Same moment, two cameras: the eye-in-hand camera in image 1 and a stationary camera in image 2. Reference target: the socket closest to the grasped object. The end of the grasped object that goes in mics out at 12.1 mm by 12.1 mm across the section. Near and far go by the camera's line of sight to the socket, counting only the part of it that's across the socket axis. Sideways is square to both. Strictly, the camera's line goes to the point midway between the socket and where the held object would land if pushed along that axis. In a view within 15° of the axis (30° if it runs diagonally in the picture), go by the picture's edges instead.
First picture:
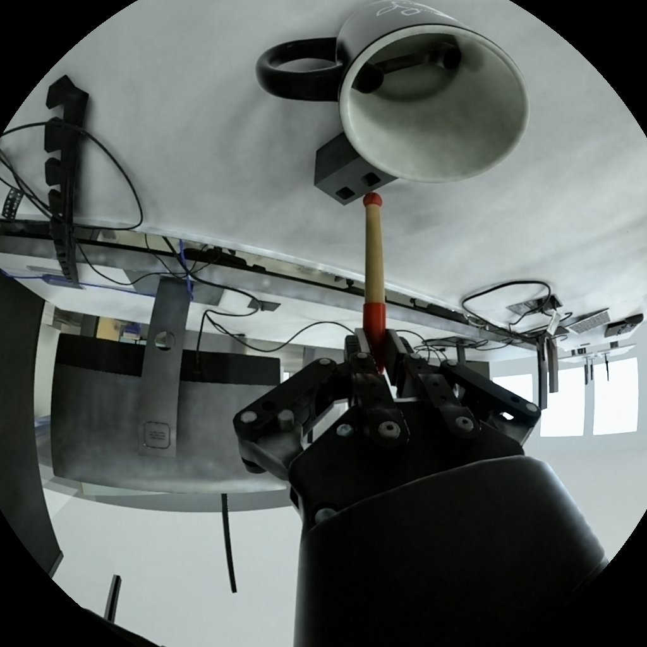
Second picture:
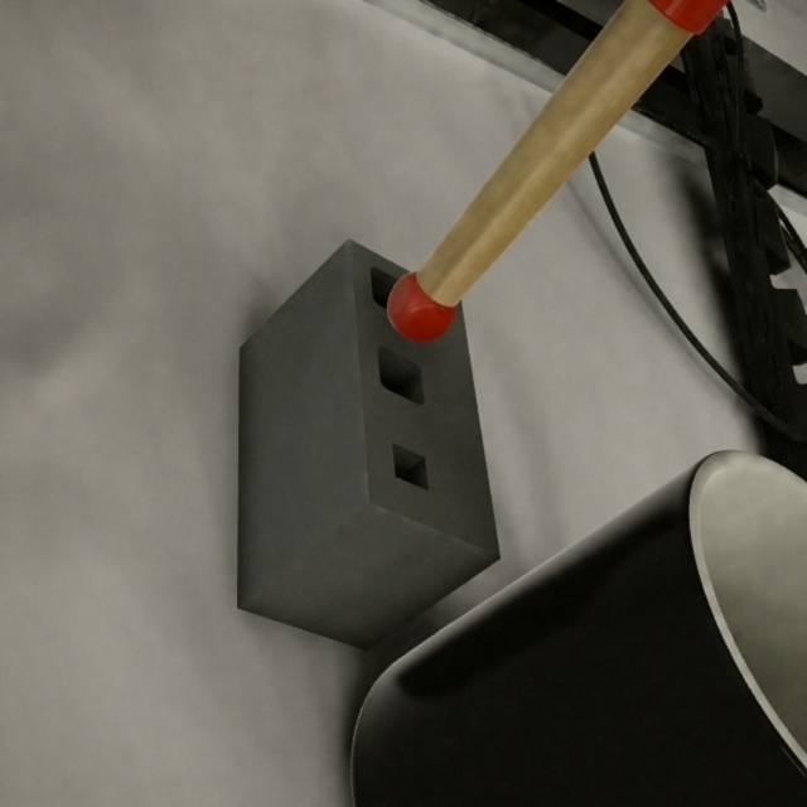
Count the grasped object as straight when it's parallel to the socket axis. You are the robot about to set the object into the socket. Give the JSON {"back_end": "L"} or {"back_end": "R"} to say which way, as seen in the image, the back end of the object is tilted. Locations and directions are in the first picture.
{"back_end": "L"}
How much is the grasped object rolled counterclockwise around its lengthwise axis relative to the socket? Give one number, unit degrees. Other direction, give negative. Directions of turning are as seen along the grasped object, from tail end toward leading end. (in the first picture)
-1
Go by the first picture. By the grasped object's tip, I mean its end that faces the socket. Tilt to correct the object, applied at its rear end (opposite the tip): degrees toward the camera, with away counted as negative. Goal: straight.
7°
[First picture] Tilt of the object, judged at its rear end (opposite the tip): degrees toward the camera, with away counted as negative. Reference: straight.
-7°
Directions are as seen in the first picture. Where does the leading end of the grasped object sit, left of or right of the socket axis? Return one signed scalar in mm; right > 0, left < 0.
0
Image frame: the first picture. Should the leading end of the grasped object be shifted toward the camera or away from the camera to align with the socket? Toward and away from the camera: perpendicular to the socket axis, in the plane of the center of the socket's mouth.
Toward
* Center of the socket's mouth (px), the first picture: [370, 179]
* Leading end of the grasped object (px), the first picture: [372, 194]
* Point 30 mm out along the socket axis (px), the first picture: [373, 208]
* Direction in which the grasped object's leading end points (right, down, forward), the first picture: [0.04, -0.99, 0.10]
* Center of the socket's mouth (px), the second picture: [400, 375]
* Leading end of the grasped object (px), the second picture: [405, 326]
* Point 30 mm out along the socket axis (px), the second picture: [490, 297]
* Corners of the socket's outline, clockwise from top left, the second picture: [376, 343], [420, 364], [425, 407], [380, 386]
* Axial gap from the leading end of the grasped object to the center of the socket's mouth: 10 mm
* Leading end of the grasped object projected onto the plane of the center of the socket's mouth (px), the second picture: [377, 351]
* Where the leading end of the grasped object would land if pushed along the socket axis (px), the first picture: [371, 186]
